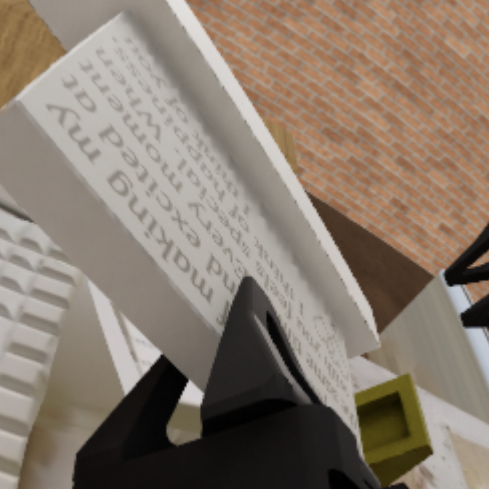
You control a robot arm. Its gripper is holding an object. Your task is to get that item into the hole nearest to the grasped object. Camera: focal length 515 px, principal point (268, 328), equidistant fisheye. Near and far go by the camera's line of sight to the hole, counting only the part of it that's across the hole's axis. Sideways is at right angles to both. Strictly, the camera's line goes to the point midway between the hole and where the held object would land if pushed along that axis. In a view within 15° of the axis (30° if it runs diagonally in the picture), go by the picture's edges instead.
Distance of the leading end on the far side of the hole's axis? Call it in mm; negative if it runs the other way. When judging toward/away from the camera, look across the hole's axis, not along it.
+9.7
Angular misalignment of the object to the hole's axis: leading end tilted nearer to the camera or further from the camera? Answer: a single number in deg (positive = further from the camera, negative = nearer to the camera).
-3
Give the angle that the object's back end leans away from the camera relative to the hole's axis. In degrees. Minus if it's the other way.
+3
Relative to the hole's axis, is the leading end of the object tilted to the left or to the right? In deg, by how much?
left, 2 degrees
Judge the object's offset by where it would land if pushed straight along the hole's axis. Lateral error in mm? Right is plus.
19.0 mm
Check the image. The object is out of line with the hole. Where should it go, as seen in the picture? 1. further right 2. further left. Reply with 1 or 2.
2
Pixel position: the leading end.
(342, 340)
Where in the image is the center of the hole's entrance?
(372, 424)
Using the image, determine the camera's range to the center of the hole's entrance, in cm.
39.2 cm
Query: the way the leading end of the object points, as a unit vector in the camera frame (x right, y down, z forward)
[0.48, 0.62, 0.62]
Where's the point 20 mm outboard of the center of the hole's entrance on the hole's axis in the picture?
(362, 413)
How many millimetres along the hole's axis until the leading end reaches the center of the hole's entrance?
Unclear at this size: roughly 53 to 93 mm. A closer look would help.
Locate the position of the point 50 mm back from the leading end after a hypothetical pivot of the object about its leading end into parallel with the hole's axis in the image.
(308, 293)
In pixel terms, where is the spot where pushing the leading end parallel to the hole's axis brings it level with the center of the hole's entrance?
(385, 401)
